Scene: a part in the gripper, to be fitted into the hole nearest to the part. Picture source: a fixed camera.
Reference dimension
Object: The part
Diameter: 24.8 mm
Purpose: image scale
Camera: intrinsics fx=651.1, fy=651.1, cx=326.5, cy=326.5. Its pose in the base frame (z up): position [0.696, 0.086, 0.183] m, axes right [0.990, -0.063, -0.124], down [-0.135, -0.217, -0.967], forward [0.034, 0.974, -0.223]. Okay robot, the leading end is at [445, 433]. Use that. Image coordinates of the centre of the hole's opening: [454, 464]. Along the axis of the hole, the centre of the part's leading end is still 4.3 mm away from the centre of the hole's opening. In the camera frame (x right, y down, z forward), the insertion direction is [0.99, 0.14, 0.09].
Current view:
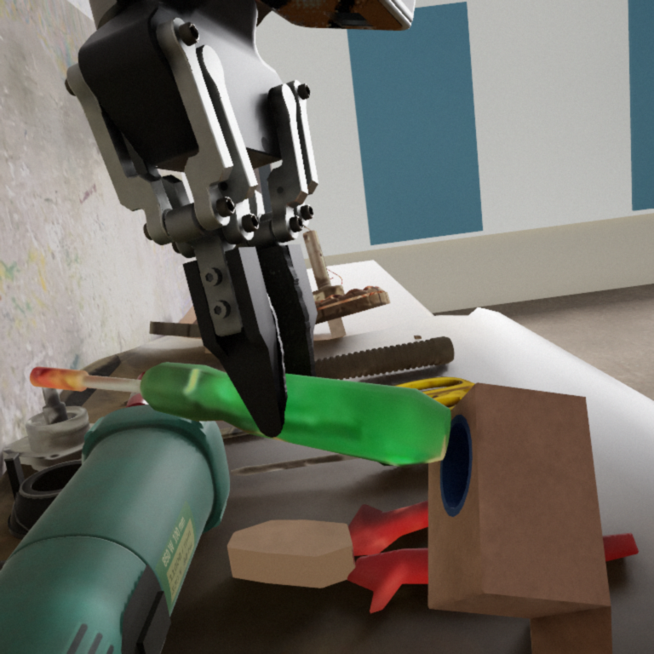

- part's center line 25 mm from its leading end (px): [368, 421]
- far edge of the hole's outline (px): [442, 462]
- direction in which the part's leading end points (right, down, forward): [0.93, 0.10, -0.35]
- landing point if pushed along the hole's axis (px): [459, 435]
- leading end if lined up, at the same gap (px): [441, 463]

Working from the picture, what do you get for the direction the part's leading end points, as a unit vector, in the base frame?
[0.90, -0.42, -0.13]

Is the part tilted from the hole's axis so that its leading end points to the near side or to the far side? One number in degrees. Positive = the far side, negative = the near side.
-26

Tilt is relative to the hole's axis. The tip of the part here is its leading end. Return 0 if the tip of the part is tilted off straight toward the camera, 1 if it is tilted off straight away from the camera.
0

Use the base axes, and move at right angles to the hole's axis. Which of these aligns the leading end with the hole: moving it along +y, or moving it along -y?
-y

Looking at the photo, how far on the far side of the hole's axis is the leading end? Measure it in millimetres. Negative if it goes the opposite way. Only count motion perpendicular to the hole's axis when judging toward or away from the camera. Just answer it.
-2

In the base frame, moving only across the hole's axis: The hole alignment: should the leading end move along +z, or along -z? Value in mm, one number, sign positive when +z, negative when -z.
-9

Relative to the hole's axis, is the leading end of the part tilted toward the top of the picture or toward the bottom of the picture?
down

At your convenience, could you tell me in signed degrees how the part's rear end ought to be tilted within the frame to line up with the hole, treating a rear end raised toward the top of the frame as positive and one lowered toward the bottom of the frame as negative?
-2°

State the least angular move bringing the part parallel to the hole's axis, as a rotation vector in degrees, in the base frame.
[7, 7, 24]
